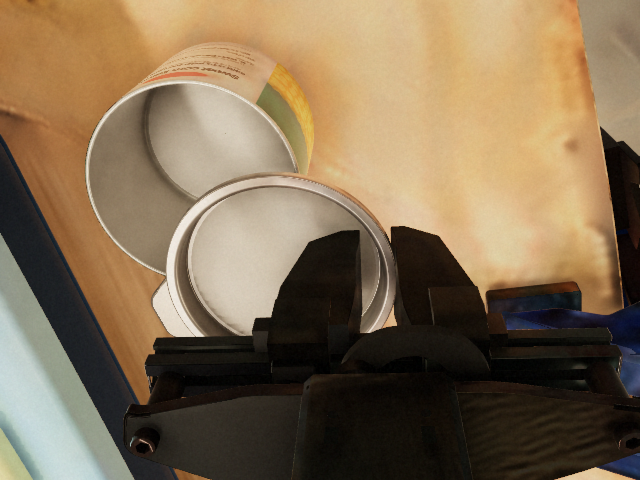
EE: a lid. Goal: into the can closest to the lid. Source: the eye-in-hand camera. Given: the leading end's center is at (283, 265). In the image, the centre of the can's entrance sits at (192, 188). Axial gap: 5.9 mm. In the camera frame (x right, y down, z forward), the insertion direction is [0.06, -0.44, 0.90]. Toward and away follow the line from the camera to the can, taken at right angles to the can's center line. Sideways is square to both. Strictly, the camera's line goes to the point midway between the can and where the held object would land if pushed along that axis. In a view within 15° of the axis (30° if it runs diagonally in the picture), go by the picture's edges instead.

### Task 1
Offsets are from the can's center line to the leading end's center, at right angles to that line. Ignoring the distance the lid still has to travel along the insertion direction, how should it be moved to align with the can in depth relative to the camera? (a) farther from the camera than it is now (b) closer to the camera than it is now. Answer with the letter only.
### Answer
b
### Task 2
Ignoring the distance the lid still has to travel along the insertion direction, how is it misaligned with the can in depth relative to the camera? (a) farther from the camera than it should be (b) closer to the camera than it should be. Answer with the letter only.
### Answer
a
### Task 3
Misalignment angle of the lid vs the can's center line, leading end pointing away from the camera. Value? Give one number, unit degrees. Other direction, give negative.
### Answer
-2
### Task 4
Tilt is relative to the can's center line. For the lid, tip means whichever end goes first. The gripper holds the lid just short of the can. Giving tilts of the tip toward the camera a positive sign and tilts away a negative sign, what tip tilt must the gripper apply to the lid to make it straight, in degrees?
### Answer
-2°
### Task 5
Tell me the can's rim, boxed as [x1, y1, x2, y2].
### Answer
[89, 83, 296, 279]
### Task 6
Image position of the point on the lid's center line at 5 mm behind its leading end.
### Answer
(282, 275)
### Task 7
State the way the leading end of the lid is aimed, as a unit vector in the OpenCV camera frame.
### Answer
[0.05, -0.47, 0.88]
